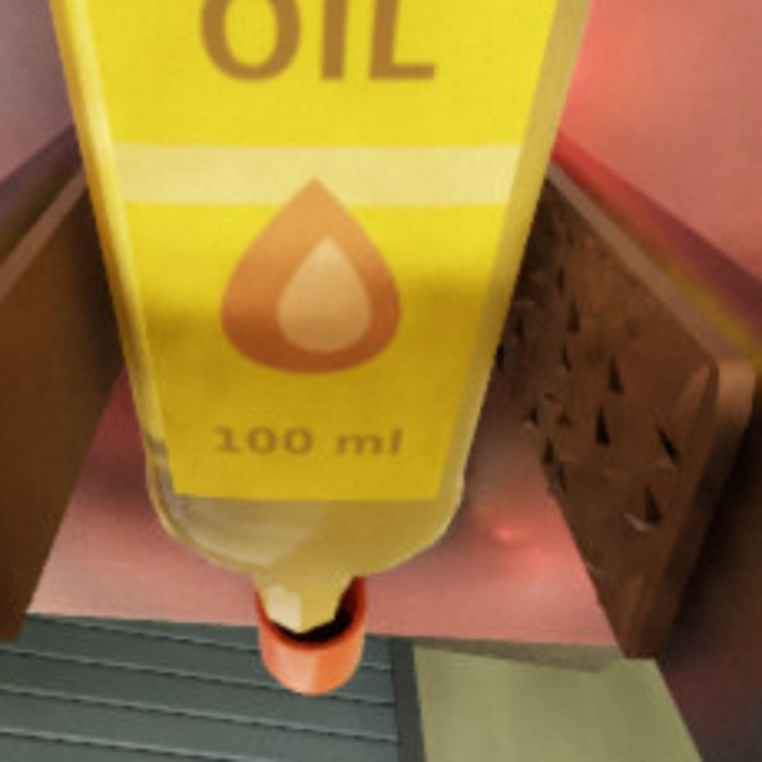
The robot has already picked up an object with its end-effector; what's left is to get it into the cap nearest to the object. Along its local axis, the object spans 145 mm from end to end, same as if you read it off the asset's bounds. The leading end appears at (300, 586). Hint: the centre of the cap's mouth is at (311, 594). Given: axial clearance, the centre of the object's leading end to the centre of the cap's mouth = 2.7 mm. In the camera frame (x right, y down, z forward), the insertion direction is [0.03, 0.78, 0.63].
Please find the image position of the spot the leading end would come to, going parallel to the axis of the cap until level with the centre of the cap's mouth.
(300, 593)
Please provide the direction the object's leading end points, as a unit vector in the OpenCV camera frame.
[0.01, 0.77, 0.63]
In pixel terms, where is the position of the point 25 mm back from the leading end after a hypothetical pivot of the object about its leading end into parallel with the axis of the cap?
(299, 510)
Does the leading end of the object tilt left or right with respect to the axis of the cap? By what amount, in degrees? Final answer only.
0.9° left
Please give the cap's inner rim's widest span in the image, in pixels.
97
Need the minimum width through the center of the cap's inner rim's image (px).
93
